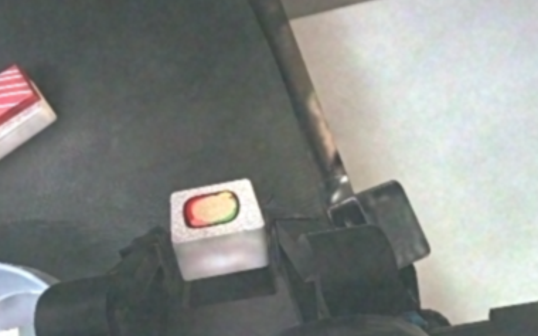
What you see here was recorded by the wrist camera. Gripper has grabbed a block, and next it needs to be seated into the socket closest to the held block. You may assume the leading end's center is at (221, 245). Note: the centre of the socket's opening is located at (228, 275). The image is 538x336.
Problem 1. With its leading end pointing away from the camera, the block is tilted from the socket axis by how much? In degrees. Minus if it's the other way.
14

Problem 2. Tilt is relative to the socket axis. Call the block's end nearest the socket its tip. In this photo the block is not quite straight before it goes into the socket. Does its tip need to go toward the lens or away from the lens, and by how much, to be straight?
Toward the lens, 14°
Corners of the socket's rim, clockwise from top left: (186, 261), (266, 247), (280, 293), (181, 309)
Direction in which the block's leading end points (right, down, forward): [0.16, 0.81, 0.57]
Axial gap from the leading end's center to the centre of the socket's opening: 15.6 mm
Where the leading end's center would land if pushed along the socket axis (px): (227, 274)
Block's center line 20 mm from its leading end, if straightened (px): (214, 205)
